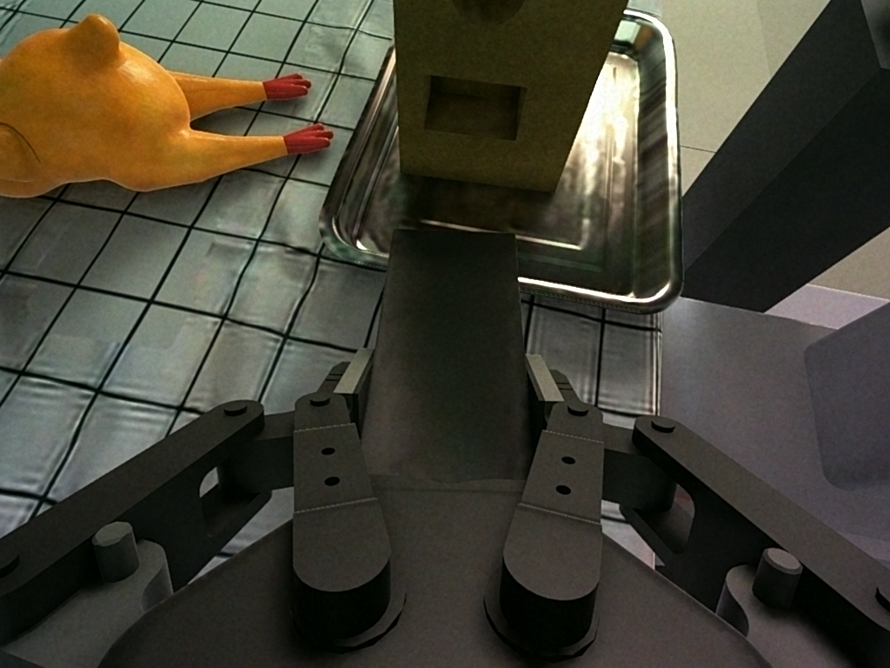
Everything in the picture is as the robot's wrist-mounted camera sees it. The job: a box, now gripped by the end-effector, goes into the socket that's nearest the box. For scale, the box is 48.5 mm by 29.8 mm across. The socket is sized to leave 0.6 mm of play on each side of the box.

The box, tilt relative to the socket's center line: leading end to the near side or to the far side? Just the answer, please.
far side

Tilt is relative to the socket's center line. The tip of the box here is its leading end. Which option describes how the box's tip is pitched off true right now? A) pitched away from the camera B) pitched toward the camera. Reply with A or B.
A

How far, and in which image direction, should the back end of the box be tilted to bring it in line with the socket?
3.5° to the left
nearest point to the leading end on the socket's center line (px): (453, 257)
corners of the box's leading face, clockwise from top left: (392, 226), (517, 231), (507, 285), (397, 281)
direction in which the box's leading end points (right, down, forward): [0.04, -0.78, 0.63]
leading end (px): (453, 257)
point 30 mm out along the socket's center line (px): (467, 153)
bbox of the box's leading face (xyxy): [392, 226, 517, 285]
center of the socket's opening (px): (472, 109)
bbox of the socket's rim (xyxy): [422, 74, 528, 141]
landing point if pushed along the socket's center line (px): (472, 110)

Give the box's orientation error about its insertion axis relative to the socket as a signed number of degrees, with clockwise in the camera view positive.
-3.5°

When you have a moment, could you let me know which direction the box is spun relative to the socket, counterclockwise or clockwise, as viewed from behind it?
Counterclockwise
